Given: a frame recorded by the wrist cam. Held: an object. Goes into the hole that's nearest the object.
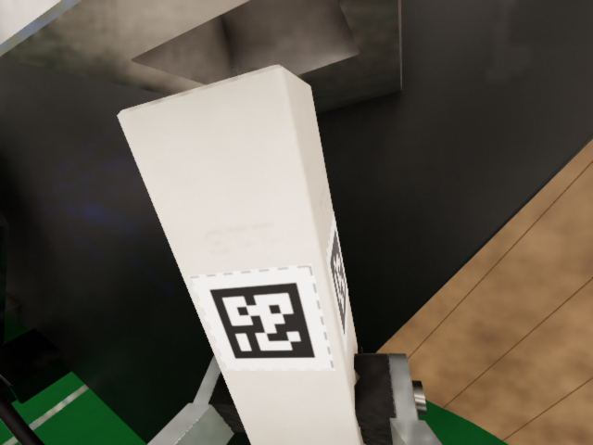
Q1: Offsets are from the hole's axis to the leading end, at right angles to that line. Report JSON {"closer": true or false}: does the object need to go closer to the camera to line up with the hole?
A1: {"closer": true}

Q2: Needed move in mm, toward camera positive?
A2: 6 mm

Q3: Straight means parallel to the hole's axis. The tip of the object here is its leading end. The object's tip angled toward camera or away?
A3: toward

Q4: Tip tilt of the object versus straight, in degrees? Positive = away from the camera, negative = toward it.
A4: -8°

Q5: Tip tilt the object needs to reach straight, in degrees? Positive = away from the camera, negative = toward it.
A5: +8°

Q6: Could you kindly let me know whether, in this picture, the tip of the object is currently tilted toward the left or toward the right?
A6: The tip is tilted toward the left.

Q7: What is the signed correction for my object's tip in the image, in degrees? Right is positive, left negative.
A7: 2°

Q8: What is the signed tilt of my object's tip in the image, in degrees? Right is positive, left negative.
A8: -2°

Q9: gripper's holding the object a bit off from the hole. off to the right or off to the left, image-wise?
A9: to the left

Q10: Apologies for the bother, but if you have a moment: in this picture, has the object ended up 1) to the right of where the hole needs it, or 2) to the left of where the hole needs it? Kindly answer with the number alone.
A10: 2
